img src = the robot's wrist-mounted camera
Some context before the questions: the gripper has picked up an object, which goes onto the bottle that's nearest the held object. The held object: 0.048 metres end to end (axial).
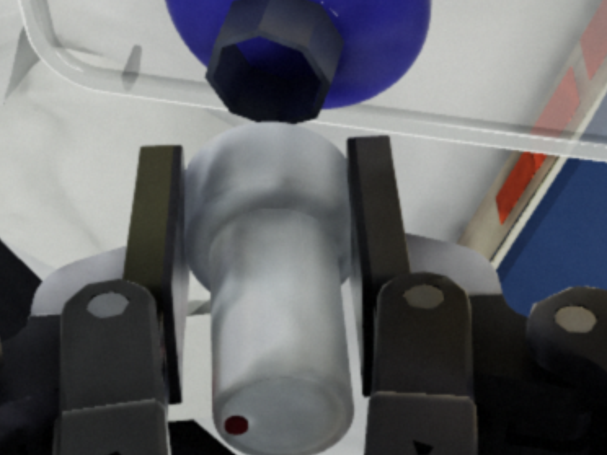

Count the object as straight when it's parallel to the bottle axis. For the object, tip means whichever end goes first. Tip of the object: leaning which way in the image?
Left
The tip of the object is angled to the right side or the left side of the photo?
It is angled to the left side.
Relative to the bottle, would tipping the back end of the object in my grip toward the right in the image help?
No
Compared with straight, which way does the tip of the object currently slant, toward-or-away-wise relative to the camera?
Away from the camera
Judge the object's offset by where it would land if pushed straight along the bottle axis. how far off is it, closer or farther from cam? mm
farther, 1.2 mm
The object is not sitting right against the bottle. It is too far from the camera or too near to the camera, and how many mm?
Too far from the camera, by 1.2 mm.
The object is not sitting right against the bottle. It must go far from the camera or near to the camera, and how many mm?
Near to the camera, by 1.2 mm.
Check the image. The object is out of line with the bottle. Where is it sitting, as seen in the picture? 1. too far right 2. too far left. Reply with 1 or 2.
1
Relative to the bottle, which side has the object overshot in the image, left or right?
Right
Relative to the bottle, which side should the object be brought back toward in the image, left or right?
Left
